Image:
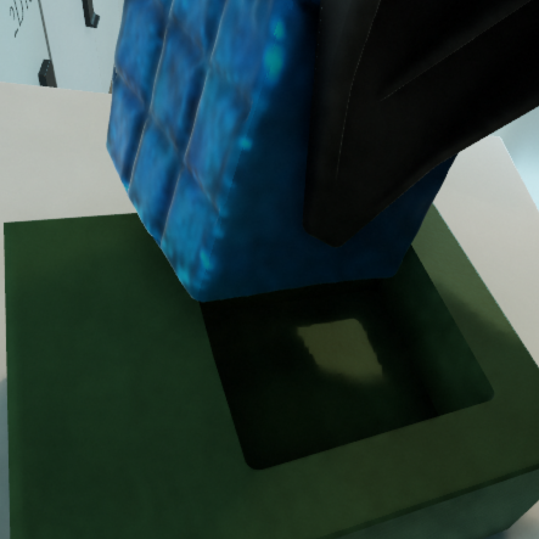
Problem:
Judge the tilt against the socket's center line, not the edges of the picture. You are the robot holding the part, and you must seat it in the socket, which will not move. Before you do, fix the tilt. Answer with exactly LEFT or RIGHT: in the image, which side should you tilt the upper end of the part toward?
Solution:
LEFT
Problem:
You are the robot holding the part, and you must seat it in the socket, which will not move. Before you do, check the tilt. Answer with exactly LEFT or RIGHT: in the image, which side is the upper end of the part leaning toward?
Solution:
RIGHT
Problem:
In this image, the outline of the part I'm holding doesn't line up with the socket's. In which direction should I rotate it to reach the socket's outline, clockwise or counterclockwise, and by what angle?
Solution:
Clockwise, 10°.
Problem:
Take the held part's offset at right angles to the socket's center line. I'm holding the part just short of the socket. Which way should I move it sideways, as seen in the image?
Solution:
Right.
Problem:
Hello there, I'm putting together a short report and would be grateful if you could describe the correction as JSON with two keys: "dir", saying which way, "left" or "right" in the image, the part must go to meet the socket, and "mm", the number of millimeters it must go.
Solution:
{"dir": "right", "mm": 25.6}
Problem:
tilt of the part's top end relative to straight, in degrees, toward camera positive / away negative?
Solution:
-13°
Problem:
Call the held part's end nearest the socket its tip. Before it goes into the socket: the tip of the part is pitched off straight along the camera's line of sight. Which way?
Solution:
Toward the lens
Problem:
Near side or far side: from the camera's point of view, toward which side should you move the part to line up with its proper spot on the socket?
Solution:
Near side
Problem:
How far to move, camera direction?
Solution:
20.6 mm toward the camera.
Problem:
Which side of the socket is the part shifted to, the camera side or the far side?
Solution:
The far side, 20.6 mm.
